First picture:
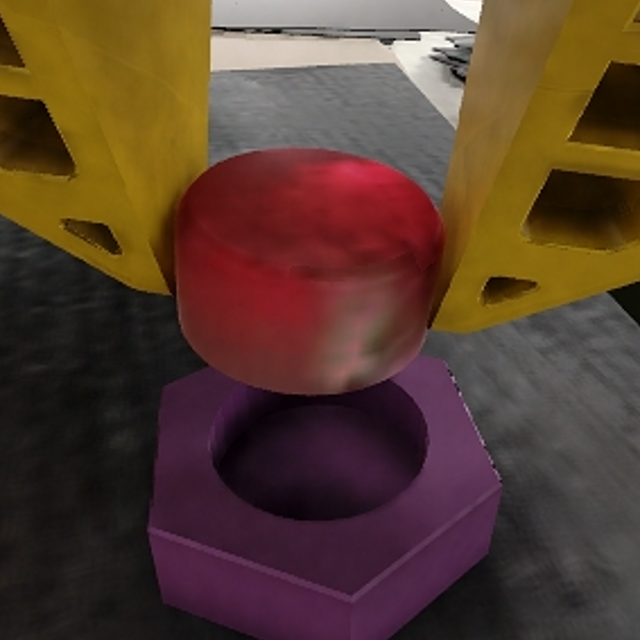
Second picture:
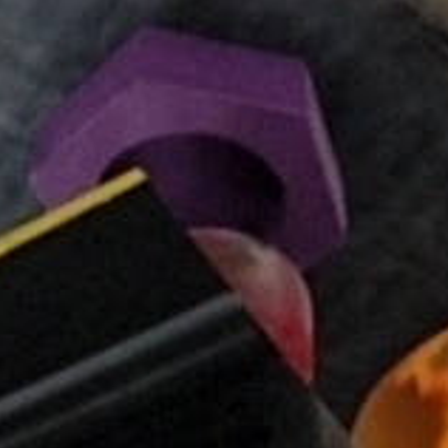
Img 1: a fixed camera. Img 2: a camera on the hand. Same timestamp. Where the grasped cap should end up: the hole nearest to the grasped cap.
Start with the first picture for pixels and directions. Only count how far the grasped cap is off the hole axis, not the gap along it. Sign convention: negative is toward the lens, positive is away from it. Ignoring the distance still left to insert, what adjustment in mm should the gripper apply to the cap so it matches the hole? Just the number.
3
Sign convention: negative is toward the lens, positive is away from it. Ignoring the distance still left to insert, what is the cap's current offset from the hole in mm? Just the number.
-3
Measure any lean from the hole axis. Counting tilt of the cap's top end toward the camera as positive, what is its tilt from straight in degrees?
3°
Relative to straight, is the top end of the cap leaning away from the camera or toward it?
It leans 3 degrees toward the camera.
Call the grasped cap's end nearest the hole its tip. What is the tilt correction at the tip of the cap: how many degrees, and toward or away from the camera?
3° toward the camera
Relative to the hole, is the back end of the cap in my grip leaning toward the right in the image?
Yes
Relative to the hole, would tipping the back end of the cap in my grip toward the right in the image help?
No
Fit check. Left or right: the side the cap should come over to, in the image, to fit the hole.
Right
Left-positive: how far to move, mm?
-2 mm
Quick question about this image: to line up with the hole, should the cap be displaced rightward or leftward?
It should be displaced rightward.
